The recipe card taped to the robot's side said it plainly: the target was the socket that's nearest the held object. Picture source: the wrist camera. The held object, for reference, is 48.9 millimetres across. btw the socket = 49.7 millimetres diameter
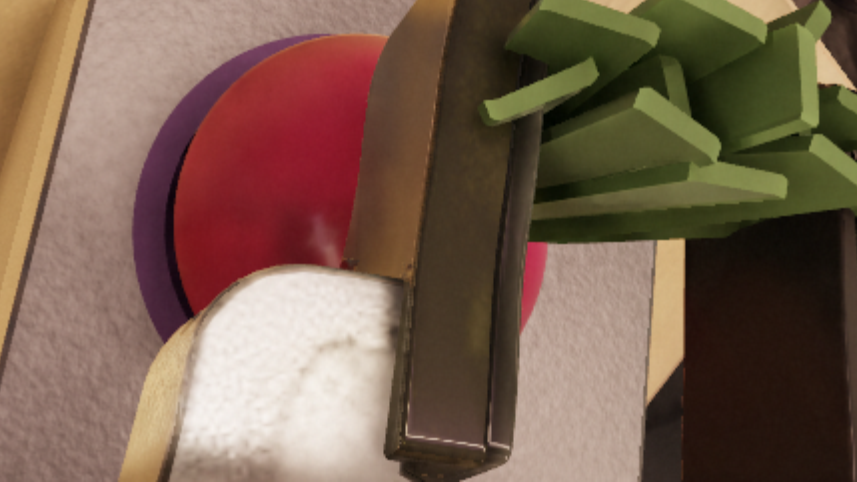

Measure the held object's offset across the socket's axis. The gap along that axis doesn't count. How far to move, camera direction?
3.2 mm away from the camera.
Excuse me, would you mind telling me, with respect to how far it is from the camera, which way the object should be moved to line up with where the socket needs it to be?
Farther from the camera
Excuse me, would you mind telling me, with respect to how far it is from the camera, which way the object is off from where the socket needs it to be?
Too near the camera
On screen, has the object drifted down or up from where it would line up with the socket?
Down
